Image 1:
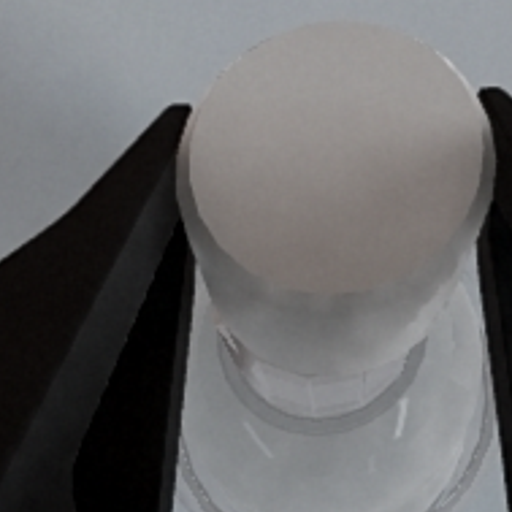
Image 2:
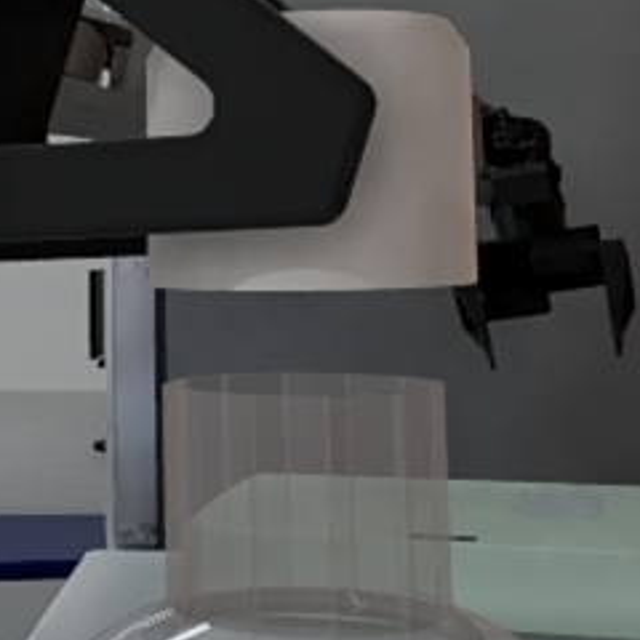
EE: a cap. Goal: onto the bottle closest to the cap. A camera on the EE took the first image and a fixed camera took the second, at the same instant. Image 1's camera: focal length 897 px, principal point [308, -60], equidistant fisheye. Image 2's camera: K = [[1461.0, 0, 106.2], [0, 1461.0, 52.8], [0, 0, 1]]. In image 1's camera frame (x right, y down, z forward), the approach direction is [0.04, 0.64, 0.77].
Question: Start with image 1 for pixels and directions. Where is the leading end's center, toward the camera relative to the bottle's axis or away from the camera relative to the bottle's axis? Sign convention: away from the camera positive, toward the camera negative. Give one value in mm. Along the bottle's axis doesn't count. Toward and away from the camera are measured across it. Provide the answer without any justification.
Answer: 1.7

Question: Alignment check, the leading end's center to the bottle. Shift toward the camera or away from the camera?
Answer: toward
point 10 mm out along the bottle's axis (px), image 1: [314, 259]
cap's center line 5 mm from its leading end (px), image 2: [307, 238]
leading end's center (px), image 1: [334, 243]
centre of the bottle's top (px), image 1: [316, 281]
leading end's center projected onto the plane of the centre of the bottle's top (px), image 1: [335, 270]
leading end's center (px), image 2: [308, 283]
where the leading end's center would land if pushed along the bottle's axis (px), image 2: [311, 385]
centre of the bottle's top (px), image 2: [303, 383]

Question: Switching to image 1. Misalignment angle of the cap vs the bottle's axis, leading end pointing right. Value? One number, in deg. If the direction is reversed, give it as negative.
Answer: -1
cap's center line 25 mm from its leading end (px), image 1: [335, 166]
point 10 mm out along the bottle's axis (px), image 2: [300, 295]
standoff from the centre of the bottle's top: 11.5 mm

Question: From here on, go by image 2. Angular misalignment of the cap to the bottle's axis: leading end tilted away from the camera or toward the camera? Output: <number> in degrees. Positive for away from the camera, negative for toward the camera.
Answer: 1

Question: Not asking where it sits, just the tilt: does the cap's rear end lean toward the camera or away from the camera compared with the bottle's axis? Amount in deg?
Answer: toward, 1°
